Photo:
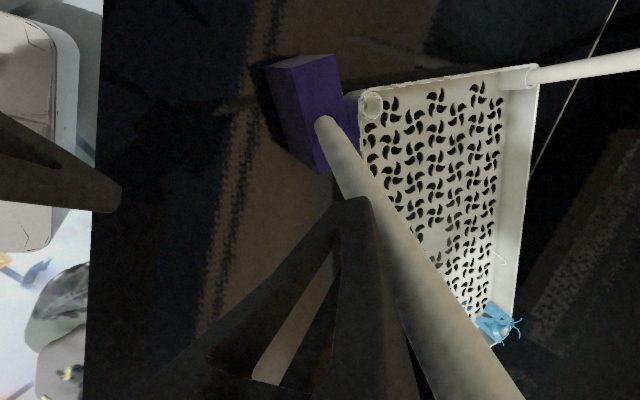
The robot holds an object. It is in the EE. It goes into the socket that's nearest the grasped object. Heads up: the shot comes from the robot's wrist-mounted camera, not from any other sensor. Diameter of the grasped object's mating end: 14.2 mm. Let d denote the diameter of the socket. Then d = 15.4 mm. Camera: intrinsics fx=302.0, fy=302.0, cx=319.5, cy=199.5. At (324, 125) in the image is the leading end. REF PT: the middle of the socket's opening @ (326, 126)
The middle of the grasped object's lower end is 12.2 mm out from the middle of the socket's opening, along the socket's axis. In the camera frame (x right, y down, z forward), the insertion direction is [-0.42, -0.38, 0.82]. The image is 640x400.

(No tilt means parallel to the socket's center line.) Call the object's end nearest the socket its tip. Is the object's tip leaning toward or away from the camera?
It's leaning away from the camera.
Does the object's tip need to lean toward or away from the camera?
It needs to lean toward the camera.
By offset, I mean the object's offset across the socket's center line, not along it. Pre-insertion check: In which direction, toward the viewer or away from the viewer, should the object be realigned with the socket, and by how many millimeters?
Away from the viewer, 8.2 mm
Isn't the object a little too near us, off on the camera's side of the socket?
Yes
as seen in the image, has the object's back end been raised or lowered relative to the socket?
it's been lowered.
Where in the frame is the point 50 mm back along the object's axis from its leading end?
(347, 165)
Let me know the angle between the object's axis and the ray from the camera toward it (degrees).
24°
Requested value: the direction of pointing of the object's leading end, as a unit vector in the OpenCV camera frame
[-0.19, -0.56, 0.80]
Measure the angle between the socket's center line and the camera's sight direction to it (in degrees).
28°
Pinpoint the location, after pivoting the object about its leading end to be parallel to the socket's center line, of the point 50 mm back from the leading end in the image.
(372, 145)
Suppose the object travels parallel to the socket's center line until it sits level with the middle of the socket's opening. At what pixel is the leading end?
(316, 122)
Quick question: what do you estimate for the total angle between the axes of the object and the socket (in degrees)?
17°
